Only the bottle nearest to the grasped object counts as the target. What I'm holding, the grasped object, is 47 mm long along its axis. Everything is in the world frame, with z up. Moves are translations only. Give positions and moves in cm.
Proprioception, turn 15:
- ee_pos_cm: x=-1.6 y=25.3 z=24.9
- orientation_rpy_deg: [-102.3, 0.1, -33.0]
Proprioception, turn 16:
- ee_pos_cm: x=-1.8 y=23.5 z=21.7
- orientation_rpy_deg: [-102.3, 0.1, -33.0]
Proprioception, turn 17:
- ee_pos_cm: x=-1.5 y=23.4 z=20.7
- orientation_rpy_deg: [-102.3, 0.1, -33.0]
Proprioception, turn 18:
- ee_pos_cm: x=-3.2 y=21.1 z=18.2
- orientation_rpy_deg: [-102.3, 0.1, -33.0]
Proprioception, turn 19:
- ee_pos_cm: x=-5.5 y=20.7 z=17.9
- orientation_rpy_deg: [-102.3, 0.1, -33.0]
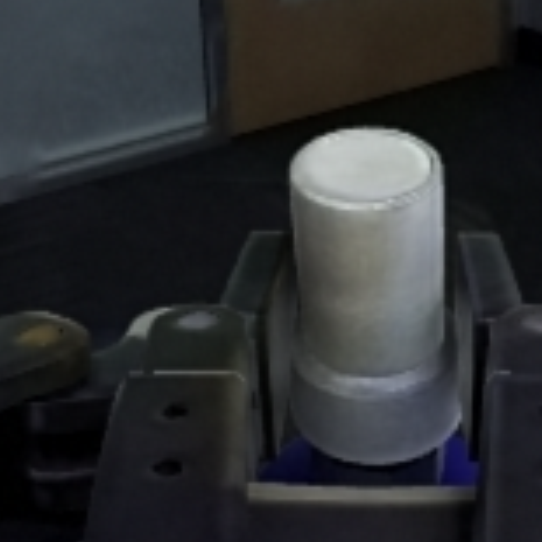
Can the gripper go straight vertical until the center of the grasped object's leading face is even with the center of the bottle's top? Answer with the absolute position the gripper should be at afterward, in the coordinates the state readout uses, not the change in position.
x=-5.5 y=20.7 z=17.3
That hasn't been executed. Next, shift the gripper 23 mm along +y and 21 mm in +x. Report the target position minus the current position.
x=2.1 y=2.3 z=0.0
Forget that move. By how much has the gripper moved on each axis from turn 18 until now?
x=-2.3 y=-0.4 z=-0.3
